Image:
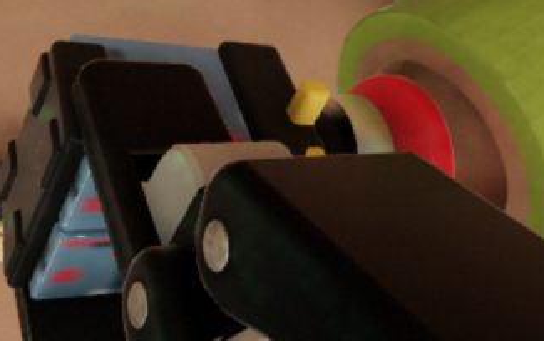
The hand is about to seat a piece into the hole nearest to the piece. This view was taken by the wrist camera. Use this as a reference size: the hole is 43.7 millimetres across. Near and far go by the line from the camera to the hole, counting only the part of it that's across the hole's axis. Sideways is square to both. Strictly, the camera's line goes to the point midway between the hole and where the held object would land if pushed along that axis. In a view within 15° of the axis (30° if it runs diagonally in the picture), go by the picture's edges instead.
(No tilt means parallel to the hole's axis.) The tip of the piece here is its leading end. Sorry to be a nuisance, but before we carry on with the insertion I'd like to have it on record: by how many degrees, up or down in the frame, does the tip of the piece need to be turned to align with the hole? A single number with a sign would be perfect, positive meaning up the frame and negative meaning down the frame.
+24°

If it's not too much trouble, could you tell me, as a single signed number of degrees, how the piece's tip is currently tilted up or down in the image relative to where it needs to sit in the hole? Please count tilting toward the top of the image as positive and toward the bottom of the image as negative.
-24°
